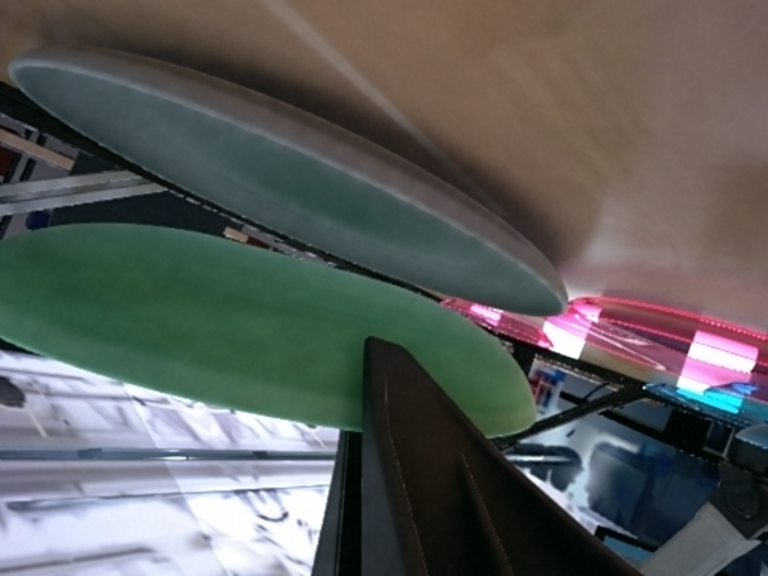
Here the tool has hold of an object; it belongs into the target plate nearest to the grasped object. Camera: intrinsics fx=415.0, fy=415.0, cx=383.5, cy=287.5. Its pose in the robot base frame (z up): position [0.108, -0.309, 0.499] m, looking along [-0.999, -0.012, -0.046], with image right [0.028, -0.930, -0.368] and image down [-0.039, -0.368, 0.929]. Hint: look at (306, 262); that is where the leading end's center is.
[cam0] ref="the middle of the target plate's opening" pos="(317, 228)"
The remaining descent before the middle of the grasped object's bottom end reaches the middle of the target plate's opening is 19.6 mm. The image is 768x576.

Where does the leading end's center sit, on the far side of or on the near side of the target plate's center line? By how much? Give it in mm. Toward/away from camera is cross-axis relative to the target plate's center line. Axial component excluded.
Unclear from this view: somewhere between 25 mm to the near side and 4 mm to the far side. A closer look or another angle would help.
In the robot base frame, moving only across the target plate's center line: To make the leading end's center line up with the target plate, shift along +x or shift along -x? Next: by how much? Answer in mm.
Hard to tell from this view: probably between 17 mm -x and 1 mm -x. I'd look again from closer, or from another side.
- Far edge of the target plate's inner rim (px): (310, 245)
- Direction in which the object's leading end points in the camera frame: [0.26, -0.97, 0.01]
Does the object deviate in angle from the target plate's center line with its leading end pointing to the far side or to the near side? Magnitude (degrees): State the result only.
1° to the near side
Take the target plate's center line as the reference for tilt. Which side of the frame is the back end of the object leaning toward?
Right
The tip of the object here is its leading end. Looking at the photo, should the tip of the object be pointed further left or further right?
It should be pointed further right.
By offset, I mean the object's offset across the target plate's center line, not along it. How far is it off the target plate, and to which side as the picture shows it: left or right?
1 mm to the right
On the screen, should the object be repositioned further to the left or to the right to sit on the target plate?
It should be repositioned further to the left.
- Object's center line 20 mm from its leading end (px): (296, 298)
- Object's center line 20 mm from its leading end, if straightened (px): (291, 297)
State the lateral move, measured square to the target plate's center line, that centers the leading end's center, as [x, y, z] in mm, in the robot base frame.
[-5.9, 2.3, 0.0]
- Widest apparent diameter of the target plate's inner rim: 590 px
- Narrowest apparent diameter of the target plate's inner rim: 81 px
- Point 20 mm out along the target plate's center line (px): (303, 262)
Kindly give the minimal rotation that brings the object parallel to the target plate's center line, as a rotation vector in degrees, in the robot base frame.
[-7, 2, 0]
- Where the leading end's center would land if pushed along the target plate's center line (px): (319, 228)
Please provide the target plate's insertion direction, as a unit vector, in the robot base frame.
[0.00, 0.00, -1.00]
